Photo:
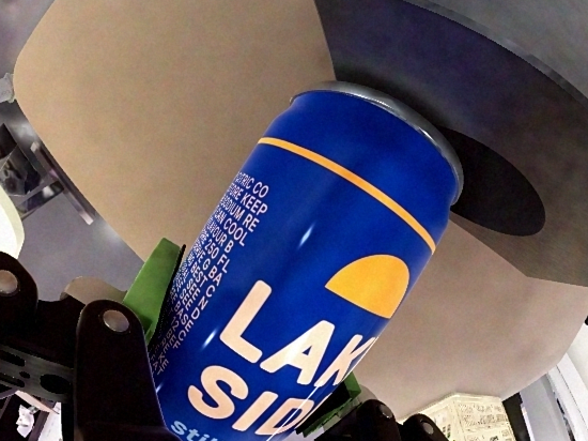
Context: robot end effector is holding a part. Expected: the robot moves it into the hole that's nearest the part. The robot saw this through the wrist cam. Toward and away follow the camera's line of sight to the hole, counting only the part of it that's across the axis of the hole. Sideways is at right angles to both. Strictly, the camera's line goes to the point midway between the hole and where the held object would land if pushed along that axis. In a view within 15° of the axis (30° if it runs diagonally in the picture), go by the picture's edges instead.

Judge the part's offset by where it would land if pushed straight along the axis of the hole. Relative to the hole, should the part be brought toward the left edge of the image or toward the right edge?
It should be brought toward the right edge.

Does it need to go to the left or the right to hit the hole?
right

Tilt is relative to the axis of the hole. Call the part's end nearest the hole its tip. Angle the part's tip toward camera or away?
toward

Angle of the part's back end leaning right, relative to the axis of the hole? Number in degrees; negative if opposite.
0.8
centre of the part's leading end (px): (377, 142)
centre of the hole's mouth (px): (456, 185)
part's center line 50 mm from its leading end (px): (279, 299)
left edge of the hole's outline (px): (374, 137)
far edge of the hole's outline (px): (435, 201)
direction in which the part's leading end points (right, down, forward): [0.54, -0.84, -0.02]
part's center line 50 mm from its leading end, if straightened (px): (280, 297)
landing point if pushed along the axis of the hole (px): (381, 135)
